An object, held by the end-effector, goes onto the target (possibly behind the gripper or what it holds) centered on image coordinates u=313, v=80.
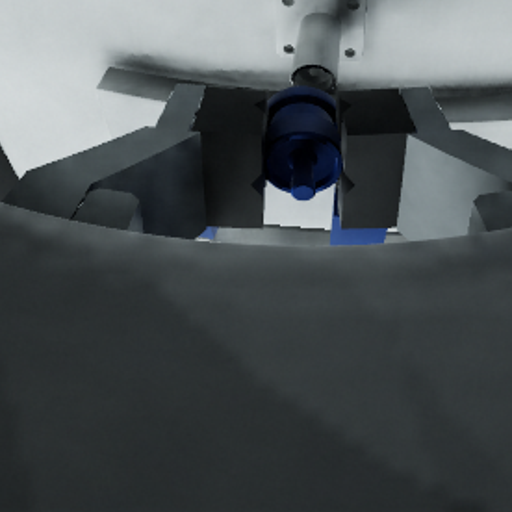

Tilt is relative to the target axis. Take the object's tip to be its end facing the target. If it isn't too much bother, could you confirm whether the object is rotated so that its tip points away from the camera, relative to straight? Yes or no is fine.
Yes

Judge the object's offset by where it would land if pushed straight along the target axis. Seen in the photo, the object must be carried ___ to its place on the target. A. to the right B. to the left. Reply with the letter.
A

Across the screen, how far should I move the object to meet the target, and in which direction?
1.1 mm to the right

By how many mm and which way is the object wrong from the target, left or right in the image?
1.1 mm left

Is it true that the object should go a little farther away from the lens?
No

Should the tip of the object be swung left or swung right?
It should be swung right.

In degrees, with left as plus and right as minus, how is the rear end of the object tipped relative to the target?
-4.8°

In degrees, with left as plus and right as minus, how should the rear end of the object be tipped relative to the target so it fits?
+4.8°
